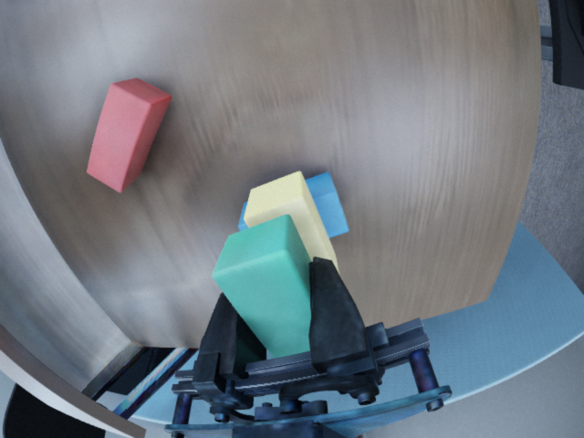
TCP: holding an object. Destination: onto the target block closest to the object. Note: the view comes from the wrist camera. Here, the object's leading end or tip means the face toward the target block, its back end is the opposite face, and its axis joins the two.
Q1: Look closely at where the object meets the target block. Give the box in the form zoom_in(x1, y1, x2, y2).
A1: zoom_in(200, 160, 410, 370)
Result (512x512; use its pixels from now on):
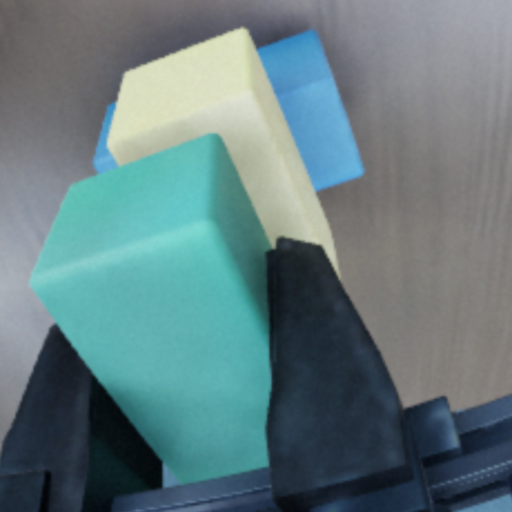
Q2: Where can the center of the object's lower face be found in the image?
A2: (208, 283)
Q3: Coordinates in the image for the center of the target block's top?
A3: (239, 239)
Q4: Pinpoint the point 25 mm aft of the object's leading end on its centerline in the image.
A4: (202, 375)
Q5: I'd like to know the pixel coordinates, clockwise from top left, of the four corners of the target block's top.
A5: (101, 144), (253, 88), (349, 313), (229, 347)
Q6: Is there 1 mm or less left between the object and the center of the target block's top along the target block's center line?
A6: no
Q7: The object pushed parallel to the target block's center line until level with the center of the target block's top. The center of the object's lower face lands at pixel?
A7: (208, 256)
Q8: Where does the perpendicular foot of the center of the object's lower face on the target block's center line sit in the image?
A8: (240, 266)
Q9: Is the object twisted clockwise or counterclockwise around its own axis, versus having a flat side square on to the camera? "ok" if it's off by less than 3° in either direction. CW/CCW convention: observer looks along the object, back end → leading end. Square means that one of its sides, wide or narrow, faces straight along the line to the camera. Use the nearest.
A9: counterclockwise
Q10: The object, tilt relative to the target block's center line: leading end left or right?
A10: right
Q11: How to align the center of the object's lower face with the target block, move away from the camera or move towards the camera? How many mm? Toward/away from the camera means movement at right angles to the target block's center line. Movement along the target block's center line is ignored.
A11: towards, 5 mm
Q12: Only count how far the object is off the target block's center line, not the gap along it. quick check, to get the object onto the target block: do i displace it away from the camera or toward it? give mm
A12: toward the camera, 5 mm
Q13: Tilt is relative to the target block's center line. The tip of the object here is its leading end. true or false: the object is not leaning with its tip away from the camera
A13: false
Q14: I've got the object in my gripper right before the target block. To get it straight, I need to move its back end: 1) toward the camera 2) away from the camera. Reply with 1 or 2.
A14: 2
